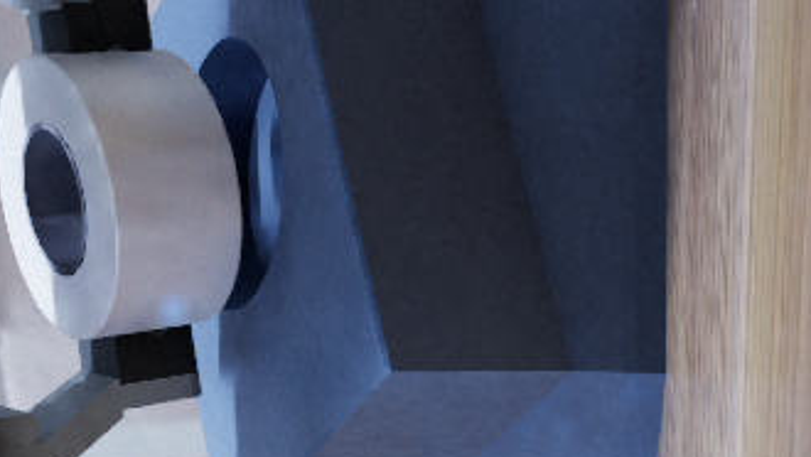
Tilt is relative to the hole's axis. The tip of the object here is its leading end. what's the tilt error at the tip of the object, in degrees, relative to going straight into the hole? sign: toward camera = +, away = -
-6°

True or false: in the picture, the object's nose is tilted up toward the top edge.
True

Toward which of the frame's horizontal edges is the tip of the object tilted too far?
Toward the top edge

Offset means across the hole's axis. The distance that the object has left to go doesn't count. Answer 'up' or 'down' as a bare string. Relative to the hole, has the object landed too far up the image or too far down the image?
down

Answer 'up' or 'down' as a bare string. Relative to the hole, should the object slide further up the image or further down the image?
up
